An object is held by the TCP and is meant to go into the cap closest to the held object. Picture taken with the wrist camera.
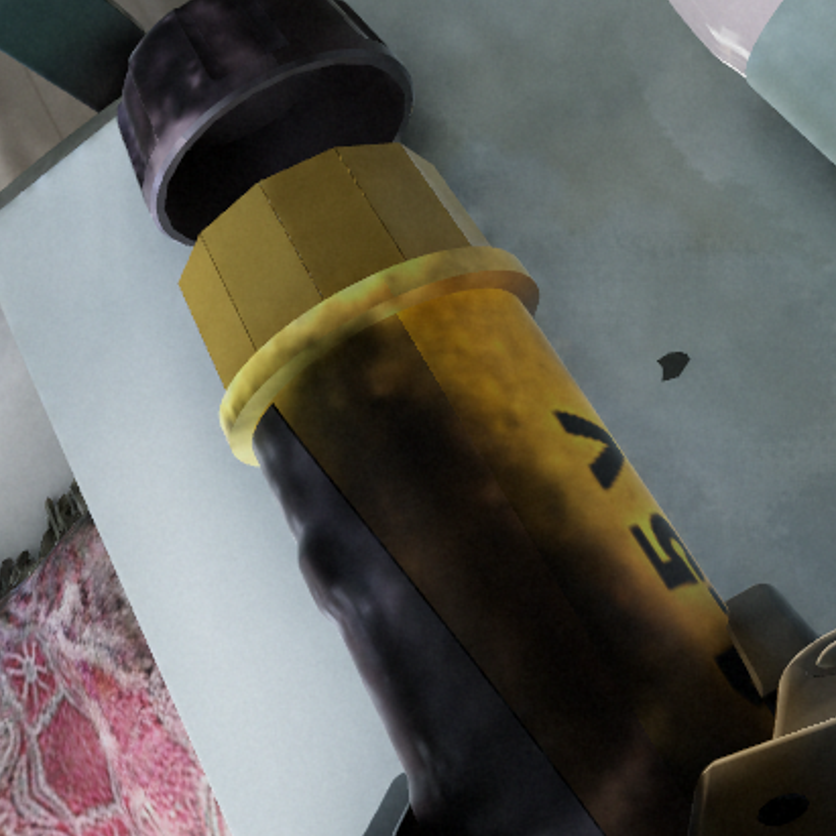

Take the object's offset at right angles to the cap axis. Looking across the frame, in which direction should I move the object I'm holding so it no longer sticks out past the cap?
To the right.

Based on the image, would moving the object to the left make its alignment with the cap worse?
Yes

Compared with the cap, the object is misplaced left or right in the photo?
Left

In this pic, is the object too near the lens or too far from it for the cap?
Too near

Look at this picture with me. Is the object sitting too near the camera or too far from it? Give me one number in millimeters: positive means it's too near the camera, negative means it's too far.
+5.6 mm

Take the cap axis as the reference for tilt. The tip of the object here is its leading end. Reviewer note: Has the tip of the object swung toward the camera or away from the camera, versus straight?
The tip has swung 4° away from the camera.

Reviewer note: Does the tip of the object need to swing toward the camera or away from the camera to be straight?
The tip needs to swing 4° toward the camera.
